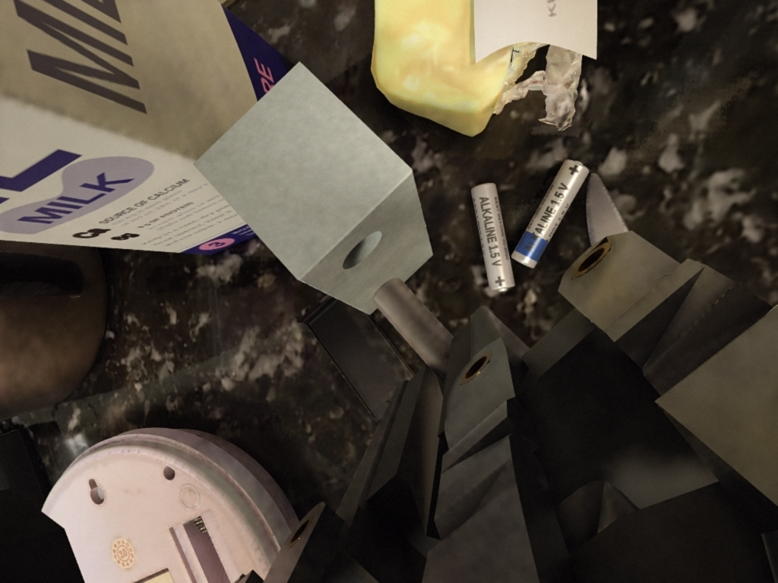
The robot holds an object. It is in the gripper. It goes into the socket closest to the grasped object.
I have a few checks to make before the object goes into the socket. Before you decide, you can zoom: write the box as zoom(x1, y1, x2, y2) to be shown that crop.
zoom(300, 180, 500, 380)
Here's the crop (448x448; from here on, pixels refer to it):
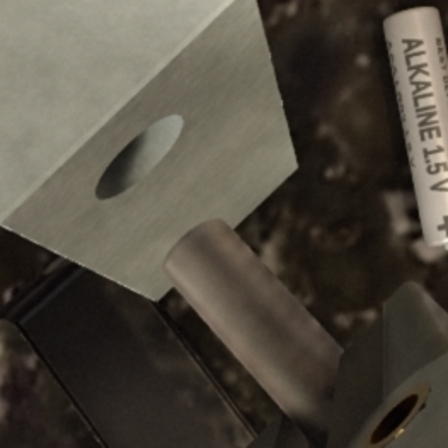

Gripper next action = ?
Tilt the object's tail end 6° further from the camera, pivoting on its leading end. Shift the object 2.9 mm to the right and 2.8 mm nearer to the camera. Then push it straight in.

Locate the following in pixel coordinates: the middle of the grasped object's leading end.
[190, 243]

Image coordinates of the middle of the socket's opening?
[139, 157]

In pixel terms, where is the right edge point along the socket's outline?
[182, 117]

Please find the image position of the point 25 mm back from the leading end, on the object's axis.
[322, 390]

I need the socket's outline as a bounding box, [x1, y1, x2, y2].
[95, 114, 182, 199]

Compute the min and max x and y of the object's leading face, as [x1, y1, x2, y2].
[158, 214, 221, 271]

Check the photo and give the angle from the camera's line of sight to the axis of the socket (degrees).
73°

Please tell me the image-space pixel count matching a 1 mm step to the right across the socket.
7.9

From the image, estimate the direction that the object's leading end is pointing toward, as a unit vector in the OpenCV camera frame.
[-0.64, -0.71, 0.30]

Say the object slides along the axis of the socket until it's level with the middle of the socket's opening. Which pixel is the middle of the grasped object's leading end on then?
[127, 178]
